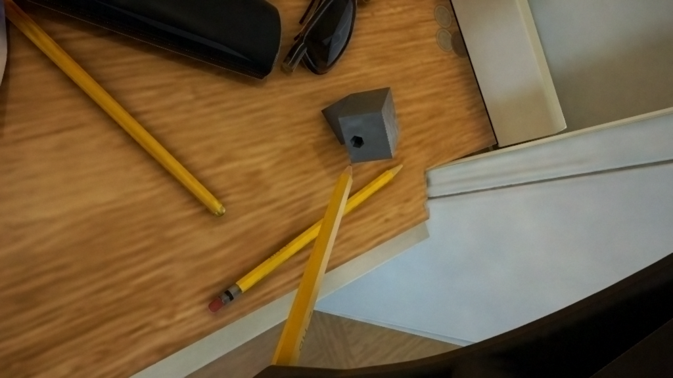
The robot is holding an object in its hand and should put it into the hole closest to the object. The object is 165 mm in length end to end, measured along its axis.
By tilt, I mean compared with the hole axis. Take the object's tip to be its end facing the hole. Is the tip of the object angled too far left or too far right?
Too far left
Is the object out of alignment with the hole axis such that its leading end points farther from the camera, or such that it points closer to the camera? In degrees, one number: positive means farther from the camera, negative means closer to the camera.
+3
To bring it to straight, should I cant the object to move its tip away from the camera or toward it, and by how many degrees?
Tip toward the camera, 3°
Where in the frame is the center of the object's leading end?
[350, 165]
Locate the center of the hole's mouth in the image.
[357, 141]
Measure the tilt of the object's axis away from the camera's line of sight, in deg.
31
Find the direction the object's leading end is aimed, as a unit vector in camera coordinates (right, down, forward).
[0.19, -0.54, 0.82]
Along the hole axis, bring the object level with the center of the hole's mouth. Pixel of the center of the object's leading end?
[359, 142]
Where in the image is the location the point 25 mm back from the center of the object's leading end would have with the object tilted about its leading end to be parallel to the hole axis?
[339, 191]
